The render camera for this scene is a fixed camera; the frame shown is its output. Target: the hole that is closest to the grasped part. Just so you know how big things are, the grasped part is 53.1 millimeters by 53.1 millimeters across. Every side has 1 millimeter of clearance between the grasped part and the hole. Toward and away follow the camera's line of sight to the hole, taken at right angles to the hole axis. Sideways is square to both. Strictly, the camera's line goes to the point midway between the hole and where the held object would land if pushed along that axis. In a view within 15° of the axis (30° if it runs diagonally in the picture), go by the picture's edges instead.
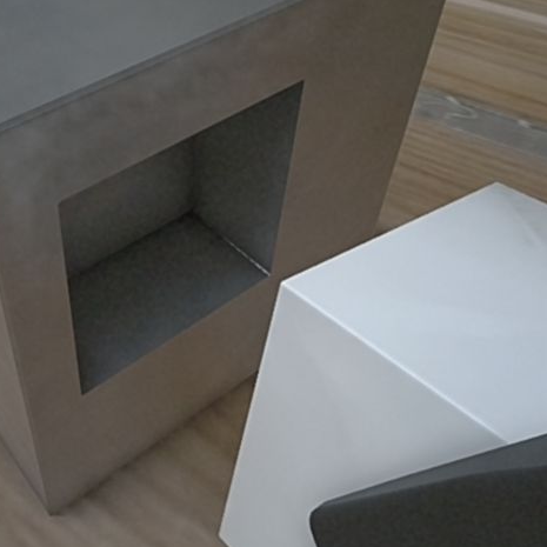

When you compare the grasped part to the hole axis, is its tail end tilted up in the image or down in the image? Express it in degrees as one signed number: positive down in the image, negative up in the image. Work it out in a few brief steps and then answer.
Leading end at [356, 358]
20 mm back along its center line: [470, 440]
If it were straight, that would be at [465, 448]
The difference has a component of 8.9 px up in the image
At about 6.82 px/mm, that's 8.9 / 6.82 = 1.3 mm
Its tail end leans asin(1.3 / 20) = 4° that way, so its leading end points down in the image
=> -4

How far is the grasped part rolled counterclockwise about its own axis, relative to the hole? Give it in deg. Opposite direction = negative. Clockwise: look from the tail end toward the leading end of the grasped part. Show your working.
Across its leading end, its midline runs from [320, 463] to [402, 223]
Matched to the hole, that would run from [340, 448] to [378, 237]
So it's rolled about 12° clockwise
=> -12

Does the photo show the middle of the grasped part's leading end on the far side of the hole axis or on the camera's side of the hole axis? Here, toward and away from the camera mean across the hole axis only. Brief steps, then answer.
Leading end at [356, 358], hole at [186, 246]
Gap along the axis ≈ 37.6 mm
Pushed straight in, it lands at [204, 231]
Its miss has a component of 3.8 px away from the camera
Scale that way ≈ 2.58 px/mm
Offset = 3.8 / 2.58 = 1.5 mm
=> Far side

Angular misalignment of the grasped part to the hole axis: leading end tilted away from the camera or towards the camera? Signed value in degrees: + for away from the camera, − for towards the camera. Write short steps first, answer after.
If it were straight, the grasped part would be seen about 75° from end-on
It's seen about 70° from end-on
Its tail end leans 75 - 70 = 5° towards the camera, so its leading end points away from the camera
=> 5

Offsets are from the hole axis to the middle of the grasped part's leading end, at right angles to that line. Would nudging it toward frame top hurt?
Yes

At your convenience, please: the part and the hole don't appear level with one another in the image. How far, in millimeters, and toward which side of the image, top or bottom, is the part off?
Toward the top, 4.5 mm
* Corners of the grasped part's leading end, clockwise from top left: [279, 280], [496, 180], [404, 405], [216, 535]
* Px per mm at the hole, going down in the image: 5.1
